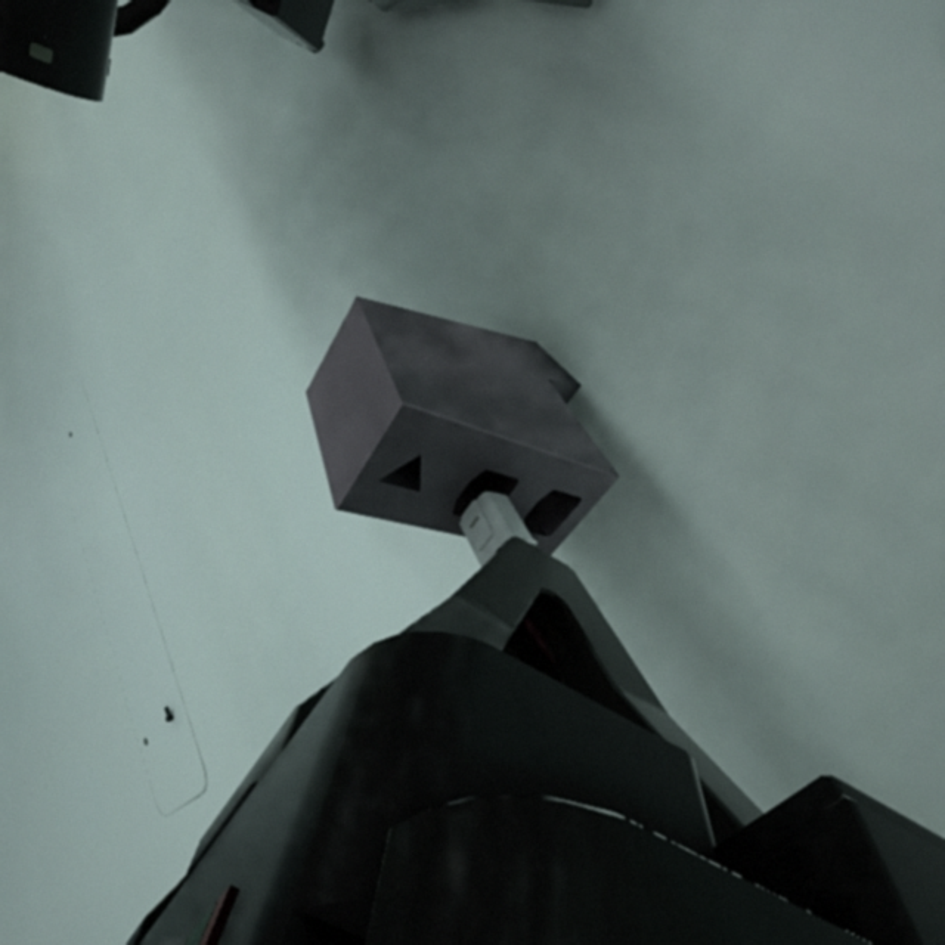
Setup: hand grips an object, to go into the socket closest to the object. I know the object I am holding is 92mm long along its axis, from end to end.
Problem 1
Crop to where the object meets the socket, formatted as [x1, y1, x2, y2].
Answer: [400, 420, 550, 570]
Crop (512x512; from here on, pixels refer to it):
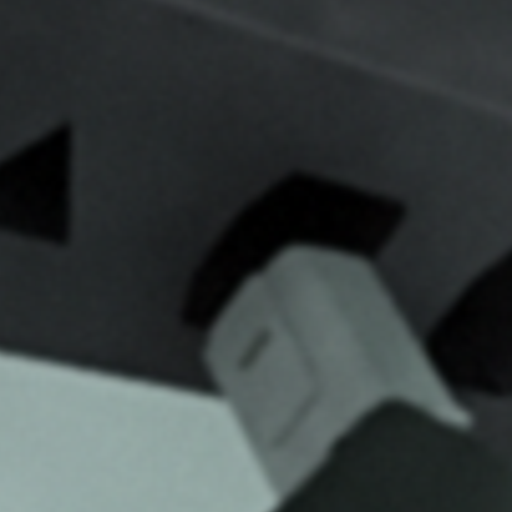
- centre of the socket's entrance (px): (288,262)
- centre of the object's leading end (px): (281,310)
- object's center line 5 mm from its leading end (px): (312,367)
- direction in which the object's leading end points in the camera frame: [-0.38, -0.66, 0.65]
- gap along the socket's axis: 2.2 mm
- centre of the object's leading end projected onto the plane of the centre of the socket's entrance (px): (269,287)
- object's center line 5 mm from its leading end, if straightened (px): (308,366)
